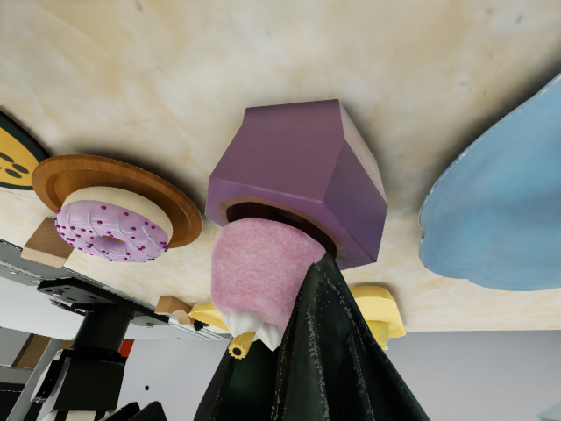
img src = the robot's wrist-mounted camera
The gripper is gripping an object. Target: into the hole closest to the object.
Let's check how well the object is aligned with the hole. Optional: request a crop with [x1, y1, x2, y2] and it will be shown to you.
[160, 160, 410, 410]
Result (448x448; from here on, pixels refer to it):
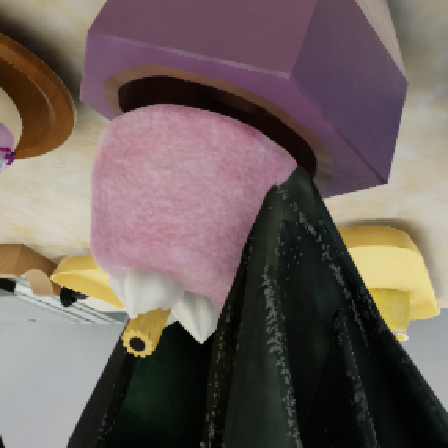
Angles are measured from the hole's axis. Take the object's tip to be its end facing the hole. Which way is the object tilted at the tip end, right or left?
Left
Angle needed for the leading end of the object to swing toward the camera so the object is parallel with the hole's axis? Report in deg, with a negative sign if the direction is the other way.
9
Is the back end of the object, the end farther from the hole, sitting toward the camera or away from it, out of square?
Toward the camera
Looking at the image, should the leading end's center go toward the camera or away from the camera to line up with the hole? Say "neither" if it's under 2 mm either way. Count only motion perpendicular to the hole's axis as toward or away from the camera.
away
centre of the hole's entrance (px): [214, 137]
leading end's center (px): [203, 161]
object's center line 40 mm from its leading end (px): [157, 320]
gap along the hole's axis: 8.7 mm
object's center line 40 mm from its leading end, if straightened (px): [139, 315]
